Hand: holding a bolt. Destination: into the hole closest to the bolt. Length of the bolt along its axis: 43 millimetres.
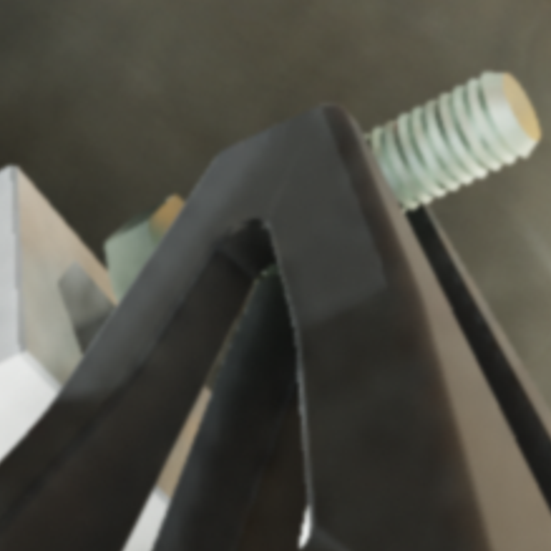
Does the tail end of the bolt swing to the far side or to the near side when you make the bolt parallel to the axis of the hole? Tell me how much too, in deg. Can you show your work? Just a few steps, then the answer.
If it were straight, the bolt would be seen about 74° from end-on
It's seen about 59° from end-on
Its tail end leans 74 - 59 = 15° to the near side, so its leading end points to the far side
So: 15 degrees to the far side
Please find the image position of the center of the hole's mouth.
x=101, y=332
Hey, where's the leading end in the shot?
x=148, y=289
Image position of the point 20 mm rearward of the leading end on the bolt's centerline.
x=308, y=211
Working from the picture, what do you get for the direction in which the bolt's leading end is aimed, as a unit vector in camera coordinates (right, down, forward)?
[-0.79, 0.40, 0.47]
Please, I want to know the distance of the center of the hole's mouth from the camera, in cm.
15.1 cm
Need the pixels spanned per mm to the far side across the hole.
3.1
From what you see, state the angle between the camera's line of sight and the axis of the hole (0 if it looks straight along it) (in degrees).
71
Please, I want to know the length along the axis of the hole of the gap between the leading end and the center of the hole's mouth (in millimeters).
6.6
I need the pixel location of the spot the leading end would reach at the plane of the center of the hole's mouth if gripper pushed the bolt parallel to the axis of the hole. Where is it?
x=93, y=316
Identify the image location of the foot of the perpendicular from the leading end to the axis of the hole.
x=156, y=305
